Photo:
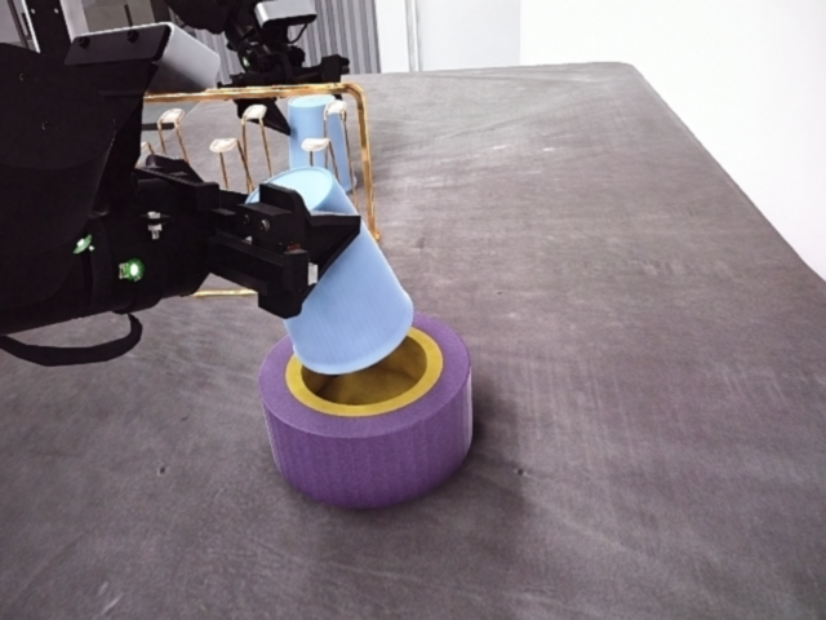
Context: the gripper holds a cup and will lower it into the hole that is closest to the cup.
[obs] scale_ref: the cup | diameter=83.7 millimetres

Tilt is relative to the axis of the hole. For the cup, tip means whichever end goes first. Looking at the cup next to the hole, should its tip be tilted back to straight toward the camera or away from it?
Its tip should be tilted back toward the camera.

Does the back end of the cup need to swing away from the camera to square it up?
Yes

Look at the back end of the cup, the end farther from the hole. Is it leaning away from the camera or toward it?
Toward it

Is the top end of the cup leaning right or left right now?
Left

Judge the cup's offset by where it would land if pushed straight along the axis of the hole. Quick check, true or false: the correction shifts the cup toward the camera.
True

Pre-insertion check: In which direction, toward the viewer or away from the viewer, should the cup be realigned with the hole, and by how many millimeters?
Toward the viewer, 9.5 mm

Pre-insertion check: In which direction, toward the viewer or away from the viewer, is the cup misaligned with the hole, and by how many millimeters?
Away from the viewer, 9.5 mm

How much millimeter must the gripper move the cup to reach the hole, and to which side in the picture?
4.3 mm to the right

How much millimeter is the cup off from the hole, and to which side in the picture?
4.3 mm to the left

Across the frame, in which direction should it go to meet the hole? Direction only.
right
